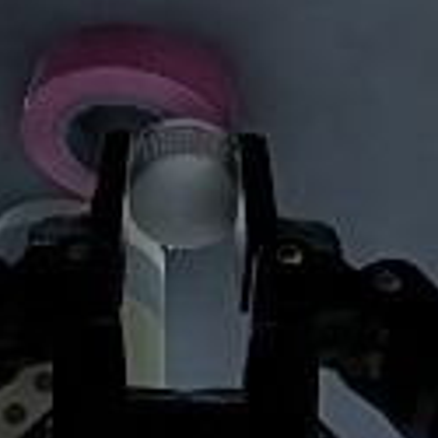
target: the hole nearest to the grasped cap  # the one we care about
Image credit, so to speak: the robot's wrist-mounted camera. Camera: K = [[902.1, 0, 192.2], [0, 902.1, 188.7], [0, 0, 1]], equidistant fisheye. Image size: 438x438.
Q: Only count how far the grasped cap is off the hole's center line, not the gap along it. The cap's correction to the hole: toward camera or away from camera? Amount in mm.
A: Away from camera, 2 mm.
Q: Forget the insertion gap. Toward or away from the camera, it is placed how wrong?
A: Too much toward the camera
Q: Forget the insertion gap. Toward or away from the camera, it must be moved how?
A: Away from the camera
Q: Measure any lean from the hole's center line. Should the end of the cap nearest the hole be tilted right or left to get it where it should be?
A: right
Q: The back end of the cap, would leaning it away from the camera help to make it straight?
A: Yes
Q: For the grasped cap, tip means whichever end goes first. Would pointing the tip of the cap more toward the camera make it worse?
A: No
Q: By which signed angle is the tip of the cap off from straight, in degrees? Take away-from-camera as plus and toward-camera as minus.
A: +20°
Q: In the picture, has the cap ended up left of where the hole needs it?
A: No
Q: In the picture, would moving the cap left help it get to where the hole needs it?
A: Yes
